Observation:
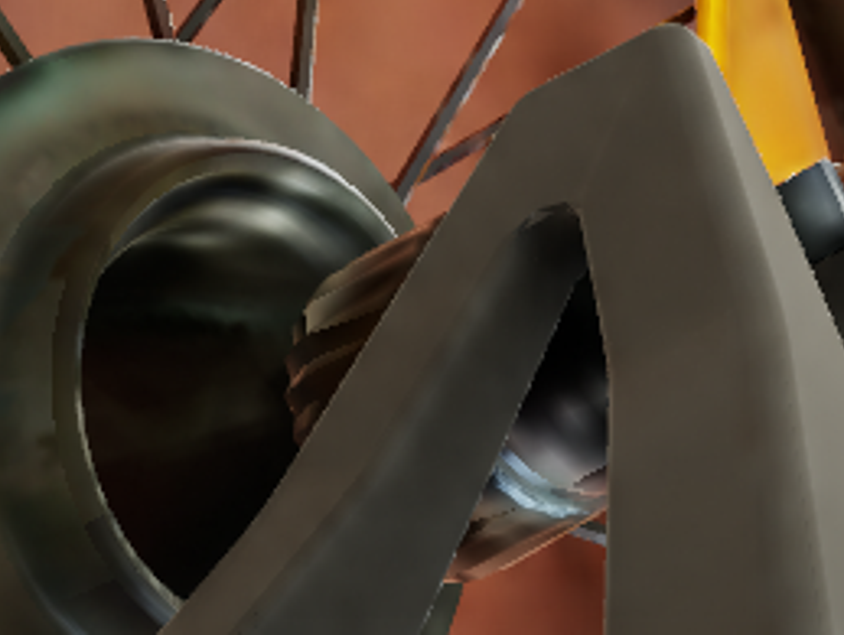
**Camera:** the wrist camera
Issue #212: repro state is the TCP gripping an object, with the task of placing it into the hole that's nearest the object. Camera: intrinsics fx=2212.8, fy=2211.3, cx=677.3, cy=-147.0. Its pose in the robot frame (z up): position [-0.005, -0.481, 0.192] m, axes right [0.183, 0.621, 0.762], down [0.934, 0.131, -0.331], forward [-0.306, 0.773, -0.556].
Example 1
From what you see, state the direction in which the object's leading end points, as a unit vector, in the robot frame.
[0.21, -0.12, -0.97]
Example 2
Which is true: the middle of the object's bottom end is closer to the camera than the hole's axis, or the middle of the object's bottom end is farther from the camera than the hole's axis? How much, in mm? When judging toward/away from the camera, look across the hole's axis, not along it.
2.0 mm farther
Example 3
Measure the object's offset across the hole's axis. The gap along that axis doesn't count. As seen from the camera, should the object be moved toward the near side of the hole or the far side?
near
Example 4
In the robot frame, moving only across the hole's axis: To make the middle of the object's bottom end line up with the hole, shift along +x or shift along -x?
-x
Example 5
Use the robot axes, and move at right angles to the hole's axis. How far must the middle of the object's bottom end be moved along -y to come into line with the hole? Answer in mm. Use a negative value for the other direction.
2.7
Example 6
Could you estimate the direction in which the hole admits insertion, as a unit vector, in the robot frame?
[0.00, 0.00, -1.00]
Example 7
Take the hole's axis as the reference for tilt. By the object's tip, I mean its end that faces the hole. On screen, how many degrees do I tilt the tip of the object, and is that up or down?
11°, up
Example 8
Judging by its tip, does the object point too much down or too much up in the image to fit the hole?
down
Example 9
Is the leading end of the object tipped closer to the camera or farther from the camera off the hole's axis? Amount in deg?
9 degrees closer
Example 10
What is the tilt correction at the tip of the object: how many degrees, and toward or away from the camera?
9° away from the camera
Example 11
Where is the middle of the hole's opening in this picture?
(279, 391)
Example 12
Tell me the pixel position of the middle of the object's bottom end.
(390, 433)
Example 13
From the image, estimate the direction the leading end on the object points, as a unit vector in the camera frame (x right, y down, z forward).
[-0.78, 0.50, 0.38]
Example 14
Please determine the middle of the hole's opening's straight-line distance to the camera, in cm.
16.9 cm
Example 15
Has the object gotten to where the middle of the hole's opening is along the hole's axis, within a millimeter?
No
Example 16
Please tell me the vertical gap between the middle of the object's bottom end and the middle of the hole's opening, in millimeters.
8.0
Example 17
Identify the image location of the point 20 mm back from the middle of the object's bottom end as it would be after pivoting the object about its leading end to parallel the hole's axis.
(598, 377)
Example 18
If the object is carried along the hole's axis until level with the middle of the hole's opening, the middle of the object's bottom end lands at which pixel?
(315, 453)
